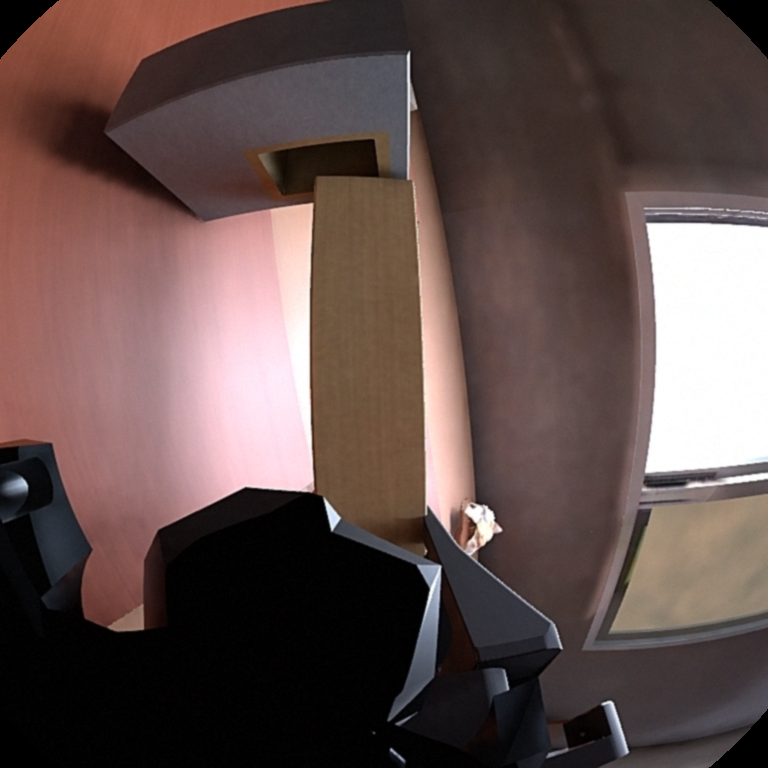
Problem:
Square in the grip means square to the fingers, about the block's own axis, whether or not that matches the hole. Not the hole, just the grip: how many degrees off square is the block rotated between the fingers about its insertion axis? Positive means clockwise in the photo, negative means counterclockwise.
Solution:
9°
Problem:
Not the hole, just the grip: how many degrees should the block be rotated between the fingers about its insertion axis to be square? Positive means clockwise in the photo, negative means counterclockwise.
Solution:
-9°
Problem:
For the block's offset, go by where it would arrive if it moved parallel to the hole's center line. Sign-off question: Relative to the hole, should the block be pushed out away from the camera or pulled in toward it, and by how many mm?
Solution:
In toward the camera, 16 mm
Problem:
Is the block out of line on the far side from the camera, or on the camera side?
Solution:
On the far side from the camera, 16 mm.
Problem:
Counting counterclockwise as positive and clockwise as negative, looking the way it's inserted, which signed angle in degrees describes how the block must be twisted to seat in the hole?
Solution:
12°
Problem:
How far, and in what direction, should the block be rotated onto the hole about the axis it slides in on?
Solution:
12 degrees counterclockwise
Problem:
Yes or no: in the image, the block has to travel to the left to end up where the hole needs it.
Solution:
Yes
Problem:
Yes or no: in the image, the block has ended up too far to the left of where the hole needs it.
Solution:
No
